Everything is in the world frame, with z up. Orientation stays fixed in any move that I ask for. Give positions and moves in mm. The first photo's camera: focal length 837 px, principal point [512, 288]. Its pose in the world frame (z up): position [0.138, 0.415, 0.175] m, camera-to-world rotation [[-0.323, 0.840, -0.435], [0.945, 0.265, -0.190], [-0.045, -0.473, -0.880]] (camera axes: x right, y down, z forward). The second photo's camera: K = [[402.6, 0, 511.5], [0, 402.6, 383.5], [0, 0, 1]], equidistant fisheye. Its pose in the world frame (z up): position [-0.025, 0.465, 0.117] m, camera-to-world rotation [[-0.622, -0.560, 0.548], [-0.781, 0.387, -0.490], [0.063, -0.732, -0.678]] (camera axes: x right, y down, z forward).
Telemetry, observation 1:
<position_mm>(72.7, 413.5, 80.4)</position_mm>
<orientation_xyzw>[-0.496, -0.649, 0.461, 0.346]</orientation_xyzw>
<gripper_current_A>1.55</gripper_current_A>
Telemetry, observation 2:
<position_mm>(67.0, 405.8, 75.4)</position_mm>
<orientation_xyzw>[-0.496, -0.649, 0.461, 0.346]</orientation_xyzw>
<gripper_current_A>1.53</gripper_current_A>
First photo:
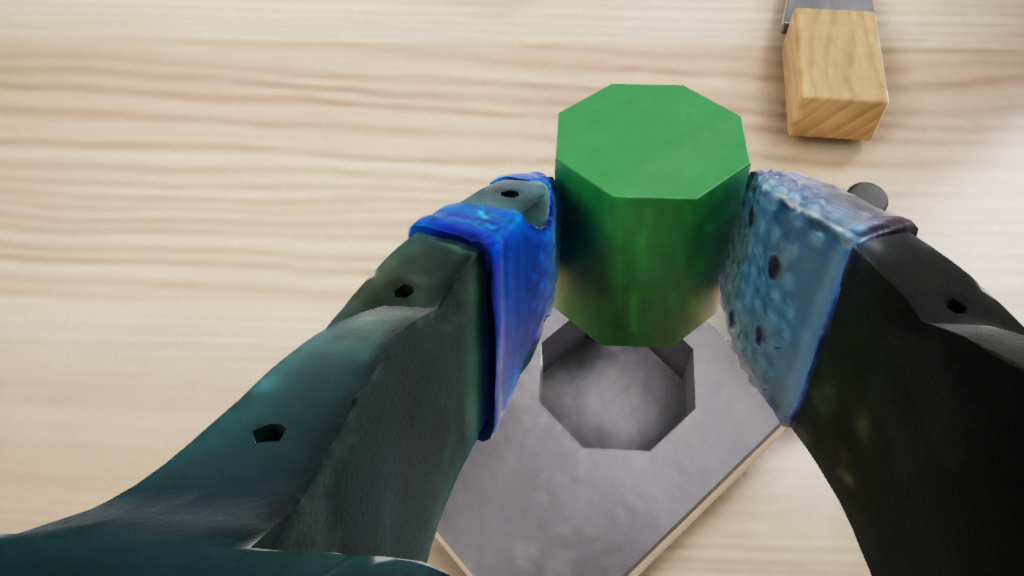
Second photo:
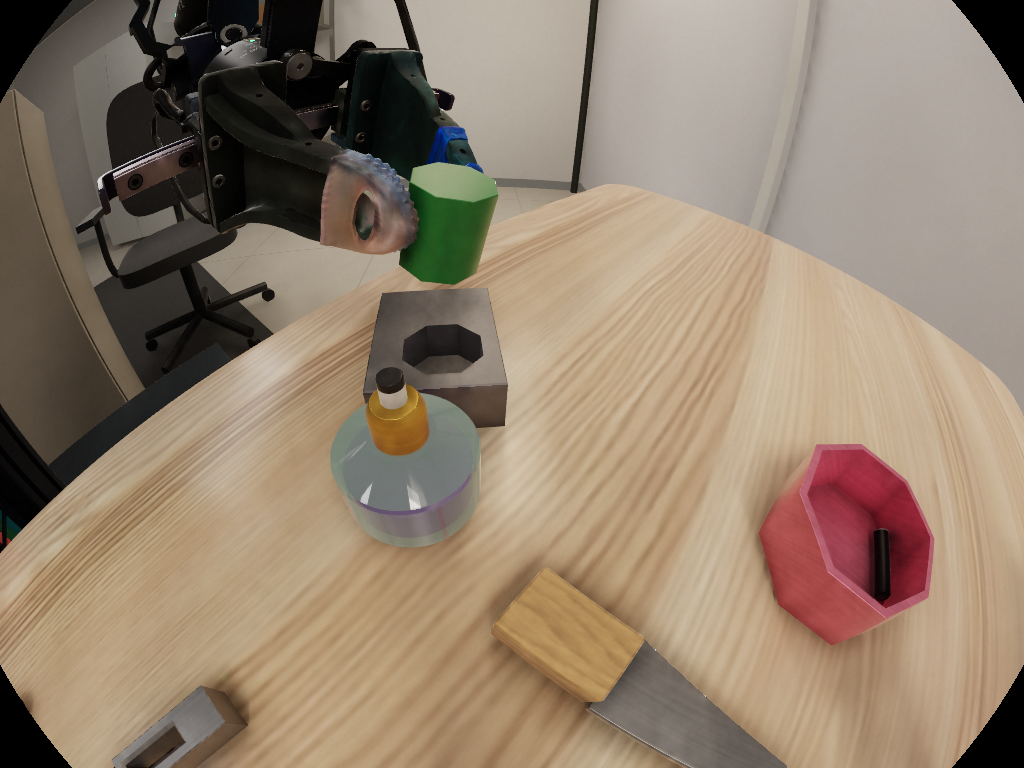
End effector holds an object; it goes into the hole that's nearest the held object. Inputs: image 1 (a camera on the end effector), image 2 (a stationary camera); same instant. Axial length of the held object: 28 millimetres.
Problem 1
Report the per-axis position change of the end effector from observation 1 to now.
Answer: (-5.7, -7.7, -5.0)

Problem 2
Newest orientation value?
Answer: [-0.496, -0.649, 0.461, 0.346]
